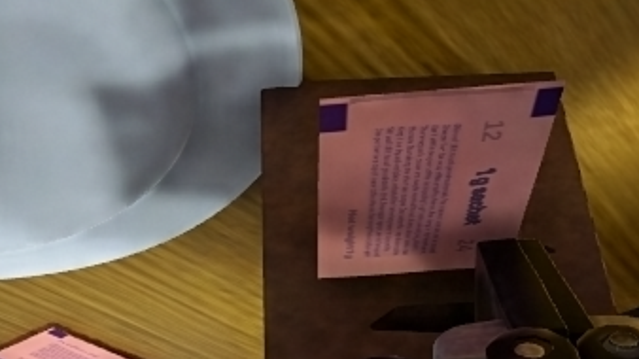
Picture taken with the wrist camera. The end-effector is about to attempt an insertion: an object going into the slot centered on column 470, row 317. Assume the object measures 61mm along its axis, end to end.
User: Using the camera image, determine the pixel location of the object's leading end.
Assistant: (413, 271)
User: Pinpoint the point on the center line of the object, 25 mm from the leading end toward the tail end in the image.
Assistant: (424, 212)
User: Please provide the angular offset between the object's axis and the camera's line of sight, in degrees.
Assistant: 22.9
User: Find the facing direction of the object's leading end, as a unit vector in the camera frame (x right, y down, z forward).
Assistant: [-0.03, 0.53, 0.85]
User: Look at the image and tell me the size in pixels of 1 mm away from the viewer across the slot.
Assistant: 4.8
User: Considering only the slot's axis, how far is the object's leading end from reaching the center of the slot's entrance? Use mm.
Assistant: 10.2 mm
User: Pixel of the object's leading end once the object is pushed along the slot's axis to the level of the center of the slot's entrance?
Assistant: (409, 296)
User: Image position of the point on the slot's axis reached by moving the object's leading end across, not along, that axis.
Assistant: (477, 292)
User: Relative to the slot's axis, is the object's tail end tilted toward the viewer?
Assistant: yes
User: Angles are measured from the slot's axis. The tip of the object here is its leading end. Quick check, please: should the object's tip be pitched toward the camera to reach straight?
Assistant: Yes
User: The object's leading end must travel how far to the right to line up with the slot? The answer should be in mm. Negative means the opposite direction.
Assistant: +12.1
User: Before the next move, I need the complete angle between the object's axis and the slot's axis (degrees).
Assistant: 5.4
